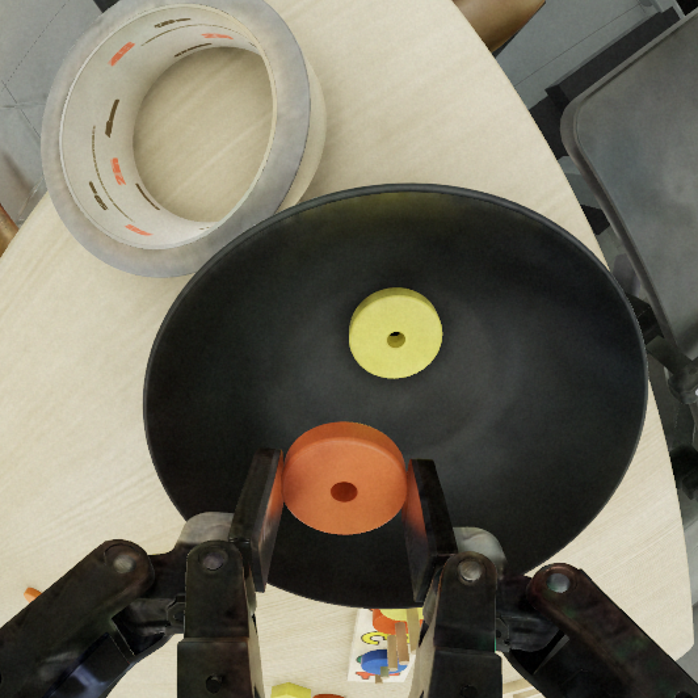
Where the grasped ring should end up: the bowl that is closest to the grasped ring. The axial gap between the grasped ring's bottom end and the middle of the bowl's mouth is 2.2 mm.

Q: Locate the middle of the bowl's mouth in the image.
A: [406, 472]

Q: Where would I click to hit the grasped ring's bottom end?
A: [344, 471]

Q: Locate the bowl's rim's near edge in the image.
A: [404, 191]

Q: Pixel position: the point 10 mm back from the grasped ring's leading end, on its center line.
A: [344, 491]

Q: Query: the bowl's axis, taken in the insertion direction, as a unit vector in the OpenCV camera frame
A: [0.01, -0.33, 0.94]

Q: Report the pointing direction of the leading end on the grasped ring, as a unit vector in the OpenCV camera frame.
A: [-0.02, -0.25, 0.97]

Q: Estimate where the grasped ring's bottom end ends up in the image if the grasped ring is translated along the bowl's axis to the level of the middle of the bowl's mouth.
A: [344, 466]

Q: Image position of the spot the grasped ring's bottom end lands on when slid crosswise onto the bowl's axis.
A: [407, 477]

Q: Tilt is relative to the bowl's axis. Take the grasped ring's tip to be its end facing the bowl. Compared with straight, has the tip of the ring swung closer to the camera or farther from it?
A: farther

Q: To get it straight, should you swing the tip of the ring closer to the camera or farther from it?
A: closer

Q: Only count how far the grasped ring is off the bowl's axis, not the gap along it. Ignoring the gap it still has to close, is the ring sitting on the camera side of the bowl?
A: Yes

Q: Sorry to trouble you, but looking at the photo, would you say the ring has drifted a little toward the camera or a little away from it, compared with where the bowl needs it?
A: toward

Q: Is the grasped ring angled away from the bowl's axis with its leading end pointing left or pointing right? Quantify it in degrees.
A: Left, 2 degrees

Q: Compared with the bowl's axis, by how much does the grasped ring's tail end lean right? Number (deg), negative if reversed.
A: +2

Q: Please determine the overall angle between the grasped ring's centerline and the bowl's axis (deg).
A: 5 degrees
